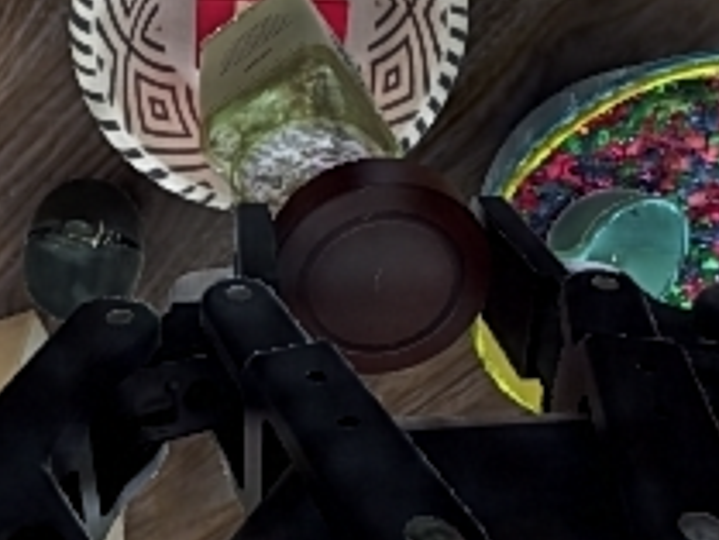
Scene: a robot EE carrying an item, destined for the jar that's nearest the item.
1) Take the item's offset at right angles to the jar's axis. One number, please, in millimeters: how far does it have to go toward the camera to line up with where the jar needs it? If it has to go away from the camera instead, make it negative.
+4 mm
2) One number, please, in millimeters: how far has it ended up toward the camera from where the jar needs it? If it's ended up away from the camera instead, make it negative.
-4 mm
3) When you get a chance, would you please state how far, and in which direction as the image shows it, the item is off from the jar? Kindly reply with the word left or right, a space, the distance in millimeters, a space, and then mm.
right 8 mm
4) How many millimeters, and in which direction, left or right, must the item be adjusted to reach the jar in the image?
8 mm, left
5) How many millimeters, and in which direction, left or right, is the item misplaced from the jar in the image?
8 mm, right
